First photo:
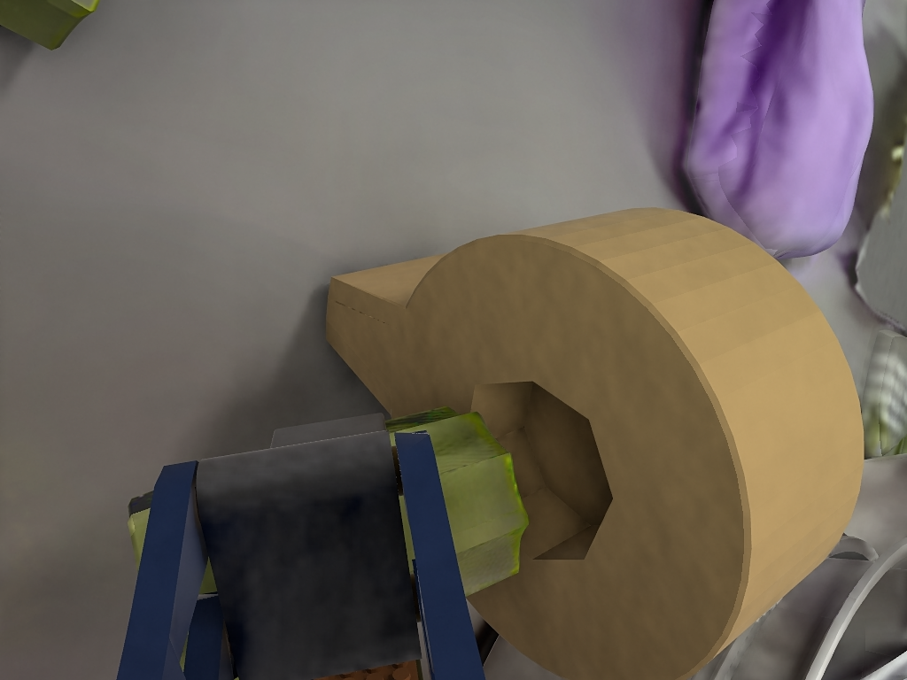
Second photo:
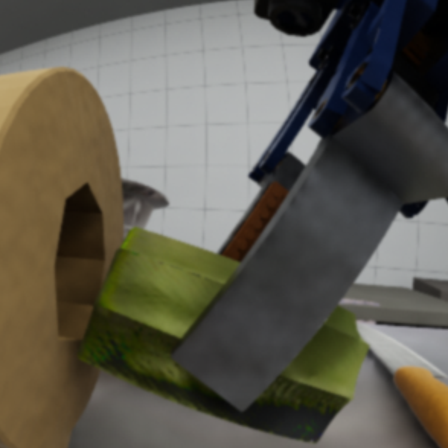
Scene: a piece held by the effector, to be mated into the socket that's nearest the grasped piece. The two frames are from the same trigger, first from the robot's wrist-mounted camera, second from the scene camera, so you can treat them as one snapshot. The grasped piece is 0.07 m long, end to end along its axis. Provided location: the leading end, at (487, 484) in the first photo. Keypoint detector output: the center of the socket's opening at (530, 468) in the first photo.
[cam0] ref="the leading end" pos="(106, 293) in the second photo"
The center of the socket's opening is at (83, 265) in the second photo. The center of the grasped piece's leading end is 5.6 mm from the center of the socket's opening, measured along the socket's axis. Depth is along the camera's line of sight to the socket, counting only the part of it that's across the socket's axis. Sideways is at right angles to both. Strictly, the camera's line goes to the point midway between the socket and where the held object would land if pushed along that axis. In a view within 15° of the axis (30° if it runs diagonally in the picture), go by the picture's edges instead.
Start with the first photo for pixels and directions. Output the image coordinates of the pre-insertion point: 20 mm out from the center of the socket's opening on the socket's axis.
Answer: (460, 501)

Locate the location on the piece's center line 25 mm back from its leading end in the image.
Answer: (378, 520)

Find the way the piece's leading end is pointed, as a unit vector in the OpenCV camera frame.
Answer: [0.90, -0.23, 0.37]

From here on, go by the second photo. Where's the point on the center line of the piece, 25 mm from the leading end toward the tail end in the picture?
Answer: (192, 327)

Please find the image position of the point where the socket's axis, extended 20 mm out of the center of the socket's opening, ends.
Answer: (159, 271)

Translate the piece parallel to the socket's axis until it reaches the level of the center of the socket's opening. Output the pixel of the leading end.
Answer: (86, 291)

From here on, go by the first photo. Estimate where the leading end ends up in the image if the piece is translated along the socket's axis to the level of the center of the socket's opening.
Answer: (505, 475)

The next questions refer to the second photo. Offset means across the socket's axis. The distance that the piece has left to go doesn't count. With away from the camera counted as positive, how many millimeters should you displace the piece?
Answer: -5.3 mm

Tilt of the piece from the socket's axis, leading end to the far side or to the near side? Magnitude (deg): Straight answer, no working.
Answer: Near side, 6.8°

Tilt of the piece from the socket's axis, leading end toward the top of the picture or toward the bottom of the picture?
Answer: Up

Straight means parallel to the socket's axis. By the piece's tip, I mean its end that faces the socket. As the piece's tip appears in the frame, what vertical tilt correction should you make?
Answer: Tip tilted down
